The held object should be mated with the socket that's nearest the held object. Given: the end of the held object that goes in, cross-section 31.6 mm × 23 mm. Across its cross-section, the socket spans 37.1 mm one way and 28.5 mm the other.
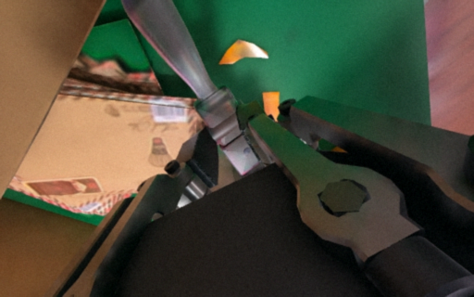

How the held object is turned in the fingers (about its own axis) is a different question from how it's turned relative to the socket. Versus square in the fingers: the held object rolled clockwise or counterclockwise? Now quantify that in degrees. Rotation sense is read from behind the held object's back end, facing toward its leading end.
counterclockwise, 13.9°
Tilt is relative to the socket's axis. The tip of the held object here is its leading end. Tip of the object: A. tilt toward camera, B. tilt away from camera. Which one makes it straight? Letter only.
B
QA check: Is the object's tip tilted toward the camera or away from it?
The tip is tilted 3.3° toward the camera.
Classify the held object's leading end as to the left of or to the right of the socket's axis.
left
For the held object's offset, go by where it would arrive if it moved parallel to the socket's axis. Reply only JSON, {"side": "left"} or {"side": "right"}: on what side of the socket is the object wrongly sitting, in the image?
{"side": "left"}
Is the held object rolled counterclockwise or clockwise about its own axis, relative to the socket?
counterclockwise
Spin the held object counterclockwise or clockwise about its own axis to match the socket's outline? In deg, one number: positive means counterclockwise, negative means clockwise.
-12.4
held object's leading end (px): (252, 159)
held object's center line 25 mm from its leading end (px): (238, 139)
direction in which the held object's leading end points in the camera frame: [0.50, 0.71, 0.50]
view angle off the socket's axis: 50.2°
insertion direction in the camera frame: [0.49, 0.67, 0.55]
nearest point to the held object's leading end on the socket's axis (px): (253, 156)
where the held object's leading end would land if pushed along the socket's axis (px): (252, 160)
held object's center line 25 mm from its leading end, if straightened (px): (238, 139)
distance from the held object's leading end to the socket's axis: 3.2 mm
